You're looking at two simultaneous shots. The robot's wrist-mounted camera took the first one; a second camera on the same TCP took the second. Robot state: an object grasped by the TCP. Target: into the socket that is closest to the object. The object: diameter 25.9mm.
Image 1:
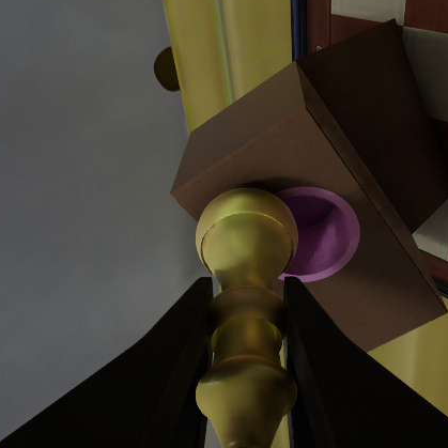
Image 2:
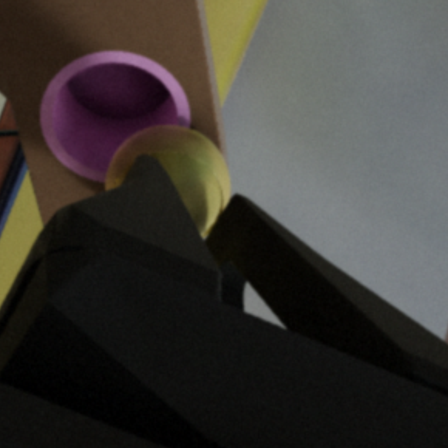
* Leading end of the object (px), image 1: (247, 227)
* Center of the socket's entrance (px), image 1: (302, 237)
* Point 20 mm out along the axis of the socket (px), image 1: (308, 284)
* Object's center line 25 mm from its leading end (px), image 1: (247, 291)
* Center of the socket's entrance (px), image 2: (114, 119)
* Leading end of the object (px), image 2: (168, 175)
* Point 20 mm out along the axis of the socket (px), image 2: (109, 169)
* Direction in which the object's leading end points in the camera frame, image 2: [0.09, -0.44, 0.89]
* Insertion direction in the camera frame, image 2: [0.07, -0.46, 0.88]
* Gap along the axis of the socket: 3 mm
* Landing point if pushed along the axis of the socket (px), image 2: (168, 167)
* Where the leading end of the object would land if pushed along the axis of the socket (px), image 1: (247, 220)
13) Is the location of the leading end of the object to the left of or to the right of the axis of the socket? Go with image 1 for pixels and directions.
Left
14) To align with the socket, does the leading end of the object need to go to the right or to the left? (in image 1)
Right
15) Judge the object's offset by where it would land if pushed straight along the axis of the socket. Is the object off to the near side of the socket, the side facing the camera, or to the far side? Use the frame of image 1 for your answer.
near
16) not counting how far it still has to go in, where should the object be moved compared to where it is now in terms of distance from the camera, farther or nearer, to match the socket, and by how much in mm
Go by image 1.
farther, 6 mm
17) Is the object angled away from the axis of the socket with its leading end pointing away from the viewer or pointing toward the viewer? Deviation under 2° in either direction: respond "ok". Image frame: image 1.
ok
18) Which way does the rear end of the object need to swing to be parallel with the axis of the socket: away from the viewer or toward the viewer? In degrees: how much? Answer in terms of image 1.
1° toward
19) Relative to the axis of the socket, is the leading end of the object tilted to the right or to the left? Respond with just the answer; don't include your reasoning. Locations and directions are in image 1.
Left
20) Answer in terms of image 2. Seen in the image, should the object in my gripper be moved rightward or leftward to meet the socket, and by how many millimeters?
Leftward, 12 mm
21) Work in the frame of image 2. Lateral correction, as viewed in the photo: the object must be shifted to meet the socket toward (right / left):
Left
